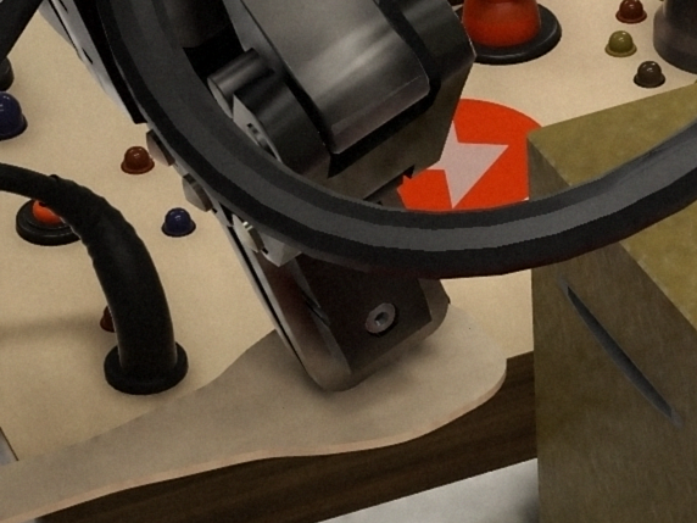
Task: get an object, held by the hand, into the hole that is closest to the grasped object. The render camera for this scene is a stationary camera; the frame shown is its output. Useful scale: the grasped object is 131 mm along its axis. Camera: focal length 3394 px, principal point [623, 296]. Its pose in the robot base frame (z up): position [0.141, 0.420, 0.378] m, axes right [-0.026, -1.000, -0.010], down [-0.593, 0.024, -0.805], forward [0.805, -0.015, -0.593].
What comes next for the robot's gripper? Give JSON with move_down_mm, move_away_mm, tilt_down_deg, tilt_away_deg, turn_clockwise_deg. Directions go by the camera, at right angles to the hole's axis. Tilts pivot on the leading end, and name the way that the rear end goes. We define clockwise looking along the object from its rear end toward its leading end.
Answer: {"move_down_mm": 8.1, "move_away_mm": -4.6, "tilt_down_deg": -1, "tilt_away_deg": 4, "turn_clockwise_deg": 0}

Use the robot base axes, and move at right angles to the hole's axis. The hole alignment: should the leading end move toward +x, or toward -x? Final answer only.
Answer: -x

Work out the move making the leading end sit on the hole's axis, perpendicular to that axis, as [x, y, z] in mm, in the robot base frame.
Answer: [-7.9, -3.7, -3.2]

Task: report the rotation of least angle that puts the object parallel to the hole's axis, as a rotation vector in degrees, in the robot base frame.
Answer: [-2, -1, -4]

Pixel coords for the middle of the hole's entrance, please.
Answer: [618, 355]

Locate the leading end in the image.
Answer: [486, 336]

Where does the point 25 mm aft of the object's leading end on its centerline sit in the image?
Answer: [325, 387]

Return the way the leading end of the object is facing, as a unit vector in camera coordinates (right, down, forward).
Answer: [0.86, -0.27, 0.42]

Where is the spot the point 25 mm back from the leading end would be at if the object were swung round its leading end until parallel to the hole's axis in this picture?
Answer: [321, 387]

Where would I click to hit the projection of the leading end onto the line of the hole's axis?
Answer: [513, 388]

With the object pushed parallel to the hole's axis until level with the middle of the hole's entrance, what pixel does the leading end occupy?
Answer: [590, 304]
